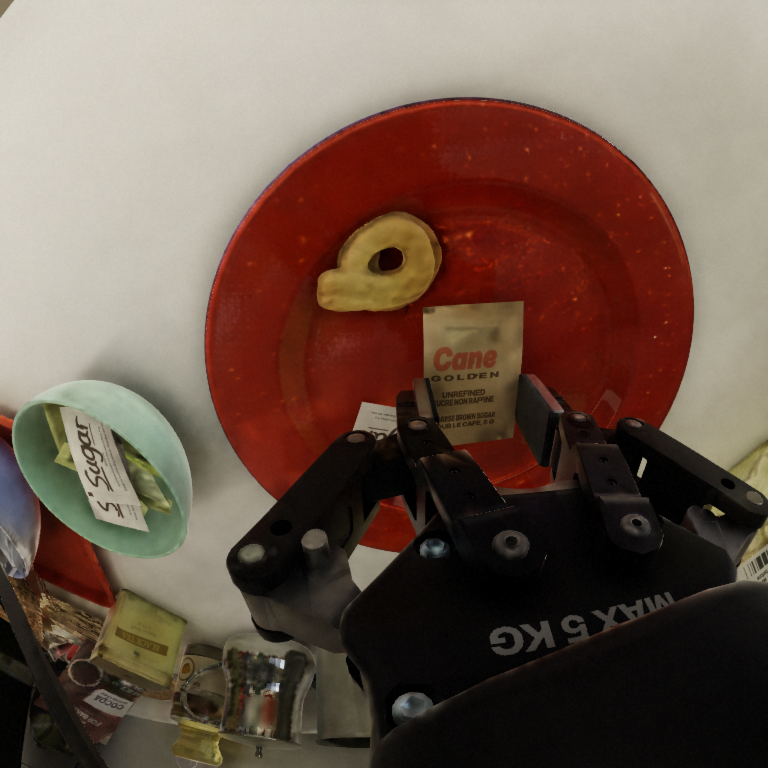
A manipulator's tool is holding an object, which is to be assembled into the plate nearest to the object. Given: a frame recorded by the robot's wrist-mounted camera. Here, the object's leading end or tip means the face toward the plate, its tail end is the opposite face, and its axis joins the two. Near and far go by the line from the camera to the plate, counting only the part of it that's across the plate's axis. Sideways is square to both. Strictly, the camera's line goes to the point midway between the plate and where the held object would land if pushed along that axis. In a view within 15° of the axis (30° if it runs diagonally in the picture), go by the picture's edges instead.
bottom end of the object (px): (472, 377)
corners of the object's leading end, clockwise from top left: (422, 302), (524, 301), (512, 440), (423, 444)
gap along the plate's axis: 20.1 mm
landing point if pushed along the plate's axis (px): (462, 355)
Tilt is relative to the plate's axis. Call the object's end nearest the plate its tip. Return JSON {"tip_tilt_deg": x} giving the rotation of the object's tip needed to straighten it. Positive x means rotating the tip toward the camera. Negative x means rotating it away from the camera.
{"tip_tilt_deg": 8}
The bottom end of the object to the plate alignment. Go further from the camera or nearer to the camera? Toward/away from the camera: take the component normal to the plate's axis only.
further
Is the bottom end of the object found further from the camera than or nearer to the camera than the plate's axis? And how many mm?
22.4 mm nearer
